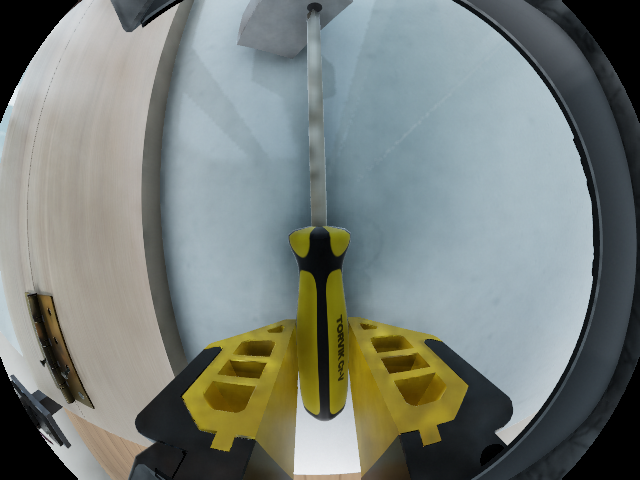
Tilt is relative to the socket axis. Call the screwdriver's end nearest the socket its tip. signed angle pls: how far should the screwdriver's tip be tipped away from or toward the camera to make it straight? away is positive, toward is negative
+6.4°
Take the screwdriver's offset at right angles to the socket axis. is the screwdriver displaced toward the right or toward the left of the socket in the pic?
toward the left
